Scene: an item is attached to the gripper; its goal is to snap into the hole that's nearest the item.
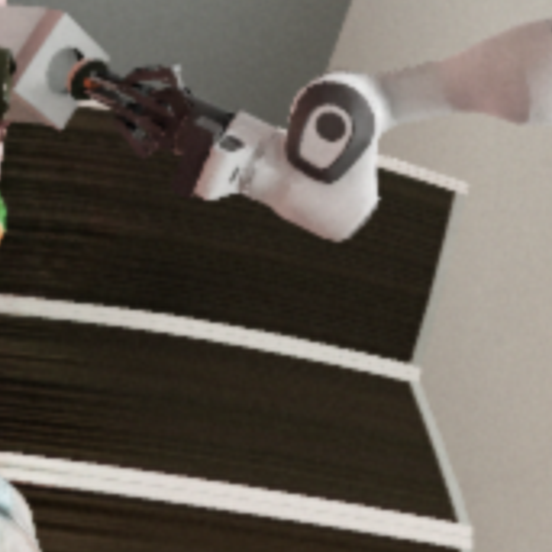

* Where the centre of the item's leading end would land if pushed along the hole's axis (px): (66, 70)
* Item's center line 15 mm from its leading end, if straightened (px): (91, 78)
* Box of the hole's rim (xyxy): [46, 46, 85, 95]
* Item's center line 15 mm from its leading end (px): (90, 81)
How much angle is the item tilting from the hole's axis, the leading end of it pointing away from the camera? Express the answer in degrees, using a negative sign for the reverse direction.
-5
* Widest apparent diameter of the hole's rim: 50 px
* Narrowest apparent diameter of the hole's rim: 37 px
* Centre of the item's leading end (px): (82, 75)
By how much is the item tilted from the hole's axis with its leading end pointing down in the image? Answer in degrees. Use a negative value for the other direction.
-12
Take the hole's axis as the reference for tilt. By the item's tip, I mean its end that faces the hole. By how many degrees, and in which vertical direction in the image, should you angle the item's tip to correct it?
12° down
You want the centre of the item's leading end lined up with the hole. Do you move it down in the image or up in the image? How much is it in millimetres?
Can't tell exactly from this view: somewhere between 5.0 mm up and 12.0 mm down. A closer look or another angle would help.
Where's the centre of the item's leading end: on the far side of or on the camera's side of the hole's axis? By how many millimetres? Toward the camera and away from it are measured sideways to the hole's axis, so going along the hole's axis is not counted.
Hard to tell from this view: probably between 18.0 mm to the camera's side and 6.0 mm to the far side. I'd look again from closer, or from another side.
